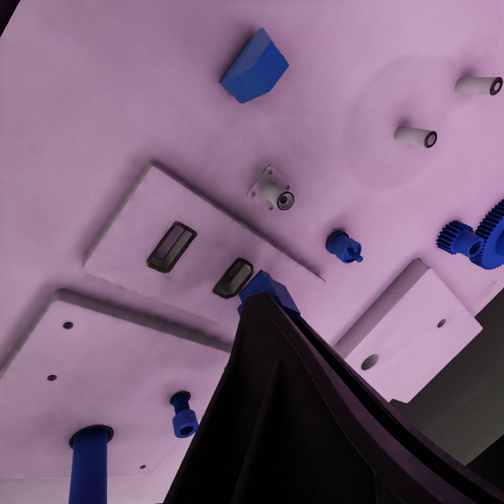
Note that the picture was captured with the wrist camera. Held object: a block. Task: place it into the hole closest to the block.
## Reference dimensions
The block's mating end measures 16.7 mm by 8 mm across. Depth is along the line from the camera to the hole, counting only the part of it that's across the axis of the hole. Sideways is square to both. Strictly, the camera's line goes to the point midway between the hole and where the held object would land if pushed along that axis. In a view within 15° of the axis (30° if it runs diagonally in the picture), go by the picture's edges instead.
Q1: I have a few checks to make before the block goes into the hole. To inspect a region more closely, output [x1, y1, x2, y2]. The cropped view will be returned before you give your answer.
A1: [200, 230, 300, 330]
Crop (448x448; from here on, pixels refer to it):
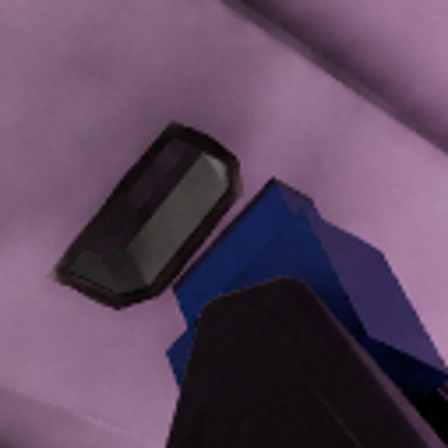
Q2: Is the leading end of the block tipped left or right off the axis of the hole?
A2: right
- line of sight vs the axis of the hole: 39.9°
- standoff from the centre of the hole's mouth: 9 mm
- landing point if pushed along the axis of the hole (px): (214, 198)
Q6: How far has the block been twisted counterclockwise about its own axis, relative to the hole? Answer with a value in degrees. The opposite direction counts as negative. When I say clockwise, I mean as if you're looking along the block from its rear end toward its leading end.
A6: +1.5
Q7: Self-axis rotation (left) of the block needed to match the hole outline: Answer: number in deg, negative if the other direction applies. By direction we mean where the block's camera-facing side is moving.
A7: -1.5
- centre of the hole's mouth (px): (155, 222)
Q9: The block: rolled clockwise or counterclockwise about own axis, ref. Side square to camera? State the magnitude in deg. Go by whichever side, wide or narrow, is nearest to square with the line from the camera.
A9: counterclockwise, 29.4°
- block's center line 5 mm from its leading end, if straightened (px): (266, 272)
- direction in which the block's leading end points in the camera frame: [-0.29, -0.57, 0.77]
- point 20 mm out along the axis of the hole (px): (223, 333)
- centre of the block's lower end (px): (247, 245)
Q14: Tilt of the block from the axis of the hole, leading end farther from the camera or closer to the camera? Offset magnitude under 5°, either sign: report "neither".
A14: neither
